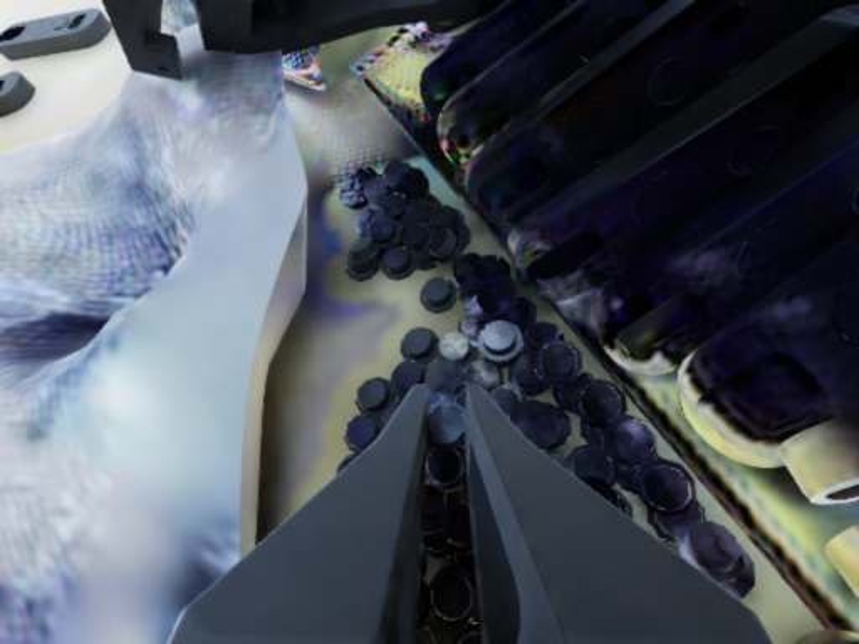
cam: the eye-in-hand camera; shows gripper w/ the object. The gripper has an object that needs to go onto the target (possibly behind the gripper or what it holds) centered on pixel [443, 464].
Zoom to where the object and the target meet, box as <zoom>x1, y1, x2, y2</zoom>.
<zoom>350, 320, 540, 510</zoom>
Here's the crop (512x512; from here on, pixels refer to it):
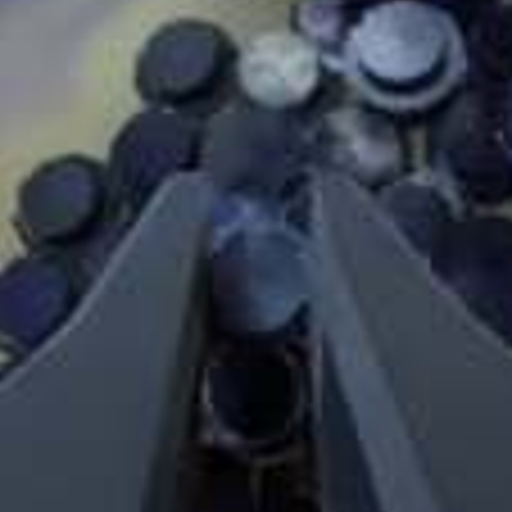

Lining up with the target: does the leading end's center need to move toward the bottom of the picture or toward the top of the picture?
down

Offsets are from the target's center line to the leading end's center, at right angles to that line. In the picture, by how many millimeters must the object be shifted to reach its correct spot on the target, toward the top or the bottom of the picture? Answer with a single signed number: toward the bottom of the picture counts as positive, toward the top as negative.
+8.8 mm
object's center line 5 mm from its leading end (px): (258, 280)
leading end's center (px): (256, 284)
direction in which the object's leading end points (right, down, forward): [0.00, 0.28, 0.96]
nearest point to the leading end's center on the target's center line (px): (237, 377)
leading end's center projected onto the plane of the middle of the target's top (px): (267, 298)
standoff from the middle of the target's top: 5.9 mm
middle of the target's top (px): (250, 388)

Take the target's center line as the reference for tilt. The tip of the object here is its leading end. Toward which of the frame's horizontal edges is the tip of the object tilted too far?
Toward the top edge

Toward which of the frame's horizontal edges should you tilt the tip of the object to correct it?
Toward the bottom edge
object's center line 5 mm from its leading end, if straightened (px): (245, 271)

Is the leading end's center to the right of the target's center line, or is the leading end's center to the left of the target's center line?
right

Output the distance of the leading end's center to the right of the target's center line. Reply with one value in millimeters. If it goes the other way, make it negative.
1.9
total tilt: 17.1°
